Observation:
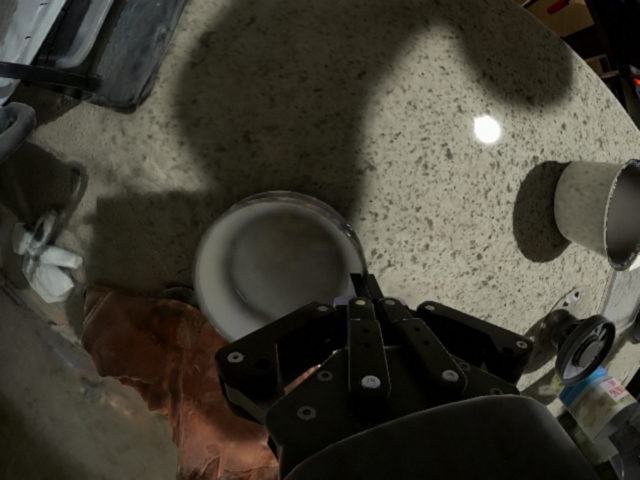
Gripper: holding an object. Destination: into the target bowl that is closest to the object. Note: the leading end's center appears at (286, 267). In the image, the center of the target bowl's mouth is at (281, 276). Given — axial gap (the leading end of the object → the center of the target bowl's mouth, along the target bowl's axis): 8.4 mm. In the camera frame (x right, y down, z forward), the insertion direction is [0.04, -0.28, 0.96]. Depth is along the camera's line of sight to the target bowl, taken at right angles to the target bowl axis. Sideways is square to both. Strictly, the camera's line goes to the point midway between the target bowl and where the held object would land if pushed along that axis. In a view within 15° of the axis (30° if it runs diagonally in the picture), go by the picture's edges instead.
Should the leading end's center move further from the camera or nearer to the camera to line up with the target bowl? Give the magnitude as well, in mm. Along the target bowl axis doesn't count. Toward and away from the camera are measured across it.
further, 13 mm
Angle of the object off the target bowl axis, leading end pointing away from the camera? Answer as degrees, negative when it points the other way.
+2
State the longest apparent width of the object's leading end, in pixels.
121 px
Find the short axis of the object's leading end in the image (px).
112 px
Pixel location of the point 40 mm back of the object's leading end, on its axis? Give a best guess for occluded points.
(277, 289)
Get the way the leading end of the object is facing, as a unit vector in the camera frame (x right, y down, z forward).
[0.03, -0.25, 0.97]
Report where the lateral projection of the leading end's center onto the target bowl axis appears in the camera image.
(279, 281)
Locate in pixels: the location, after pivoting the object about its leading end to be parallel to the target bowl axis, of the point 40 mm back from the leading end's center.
(276, 291)
